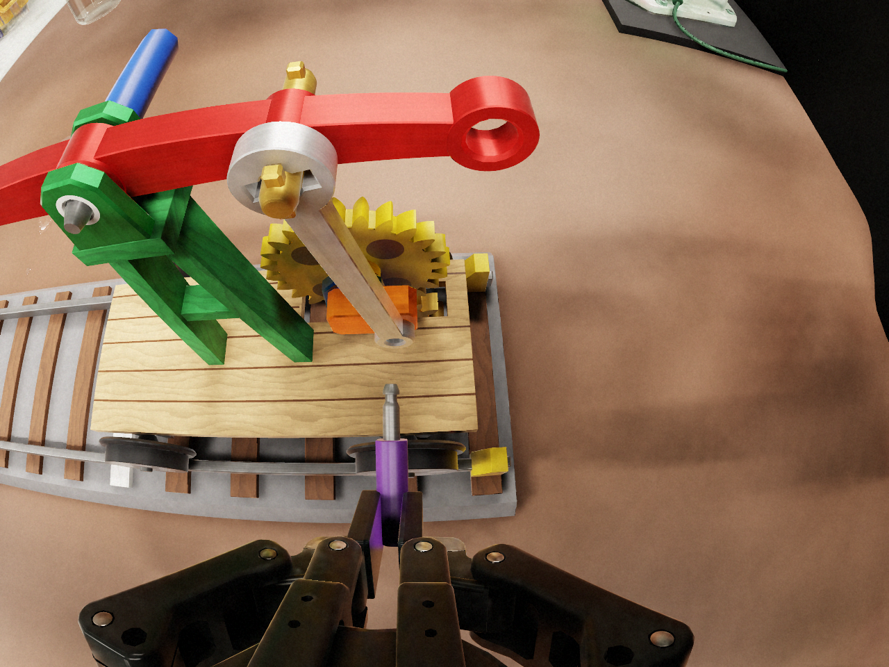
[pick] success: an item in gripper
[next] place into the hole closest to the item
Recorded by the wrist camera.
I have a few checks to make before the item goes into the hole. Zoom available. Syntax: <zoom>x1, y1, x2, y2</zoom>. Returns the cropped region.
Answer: <zoom>290, 290, 450, 450</zoom>
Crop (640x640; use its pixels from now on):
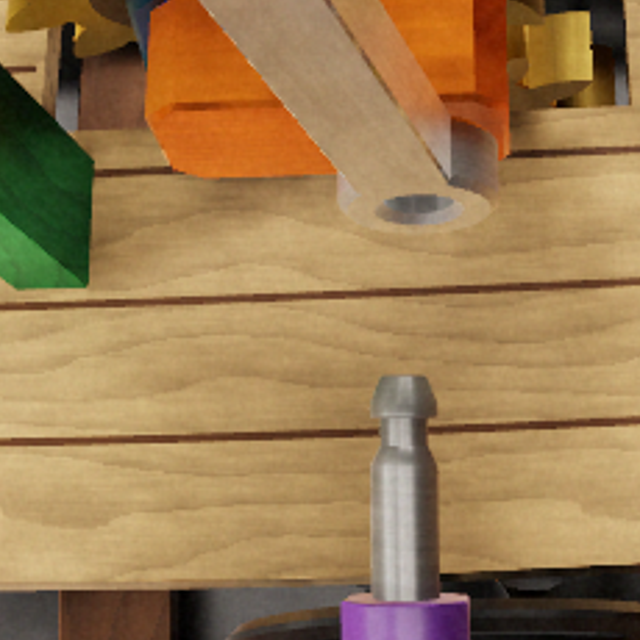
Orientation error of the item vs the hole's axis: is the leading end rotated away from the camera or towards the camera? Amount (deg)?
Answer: 13 degrees towards
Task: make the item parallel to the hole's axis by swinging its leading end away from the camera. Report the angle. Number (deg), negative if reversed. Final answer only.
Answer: +13
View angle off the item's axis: 89 degrees
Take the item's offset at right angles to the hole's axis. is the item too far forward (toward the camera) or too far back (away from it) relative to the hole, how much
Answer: too far forward, 4 mm
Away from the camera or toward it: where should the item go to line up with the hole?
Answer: Away from it
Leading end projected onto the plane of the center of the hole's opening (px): [399, 196]
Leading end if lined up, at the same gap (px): [423, 384]
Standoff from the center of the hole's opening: 17 mm
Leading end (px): [403, 375]
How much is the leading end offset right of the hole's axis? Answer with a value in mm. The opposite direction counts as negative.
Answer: -2
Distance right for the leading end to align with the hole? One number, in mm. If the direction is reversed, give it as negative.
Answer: +2
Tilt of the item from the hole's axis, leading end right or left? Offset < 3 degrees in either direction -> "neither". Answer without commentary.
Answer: neither
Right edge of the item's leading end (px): [433, 375]
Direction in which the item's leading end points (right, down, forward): [-0.01, -0.99, 0.13]
